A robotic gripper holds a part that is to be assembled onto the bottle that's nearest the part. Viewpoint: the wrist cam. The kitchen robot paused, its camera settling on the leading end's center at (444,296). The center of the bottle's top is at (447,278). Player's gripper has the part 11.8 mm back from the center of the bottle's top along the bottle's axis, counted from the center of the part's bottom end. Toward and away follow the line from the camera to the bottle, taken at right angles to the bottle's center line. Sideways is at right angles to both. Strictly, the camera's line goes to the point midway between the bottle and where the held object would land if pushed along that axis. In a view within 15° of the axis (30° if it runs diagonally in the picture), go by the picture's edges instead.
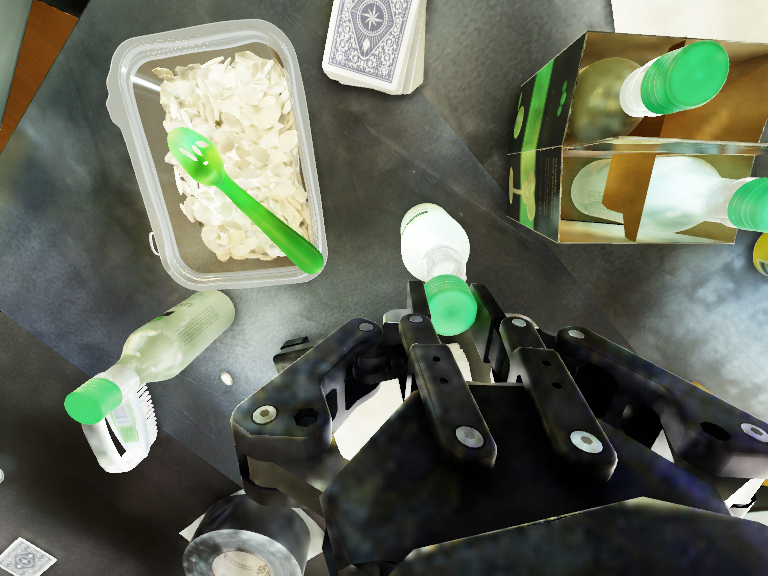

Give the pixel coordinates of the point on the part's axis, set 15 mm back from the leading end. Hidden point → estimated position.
(449,310)

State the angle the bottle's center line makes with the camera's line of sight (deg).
19°

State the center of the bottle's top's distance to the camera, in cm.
18.4 cm

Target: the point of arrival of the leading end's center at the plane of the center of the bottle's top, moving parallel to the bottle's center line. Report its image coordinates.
(441,288)

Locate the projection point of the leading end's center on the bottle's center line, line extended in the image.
(450,285)

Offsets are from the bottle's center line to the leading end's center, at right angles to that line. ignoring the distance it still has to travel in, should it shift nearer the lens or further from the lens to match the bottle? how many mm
nearer the lens, 4 mm

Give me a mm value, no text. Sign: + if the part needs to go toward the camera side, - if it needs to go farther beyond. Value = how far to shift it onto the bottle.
4

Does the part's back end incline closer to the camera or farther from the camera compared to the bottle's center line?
farther
